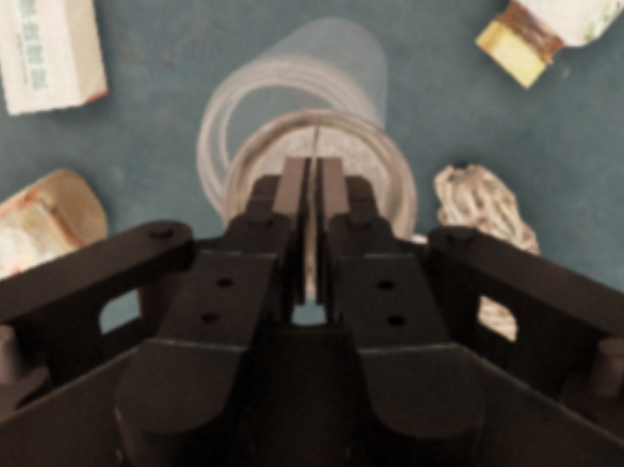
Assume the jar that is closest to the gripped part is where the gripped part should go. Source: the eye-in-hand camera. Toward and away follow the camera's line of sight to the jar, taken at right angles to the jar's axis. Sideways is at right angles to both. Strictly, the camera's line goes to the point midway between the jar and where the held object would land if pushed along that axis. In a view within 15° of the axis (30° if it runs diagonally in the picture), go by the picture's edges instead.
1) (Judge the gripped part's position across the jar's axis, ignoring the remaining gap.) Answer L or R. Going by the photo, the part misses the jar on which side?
R
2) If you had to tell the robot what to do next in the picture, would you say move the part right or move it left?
I'd say move it left.
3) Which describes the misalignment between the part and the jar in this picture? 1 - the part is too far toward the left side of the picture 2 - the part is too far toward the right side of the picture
2
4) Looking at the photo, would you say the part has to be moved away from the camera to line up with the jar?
Yes
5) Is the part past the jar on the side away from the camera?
No
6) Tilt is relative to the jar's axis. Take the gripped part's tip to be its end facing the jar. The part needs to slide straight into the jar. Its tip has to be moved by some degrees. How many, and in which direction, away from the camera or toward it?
11 degrees, toward the camera.
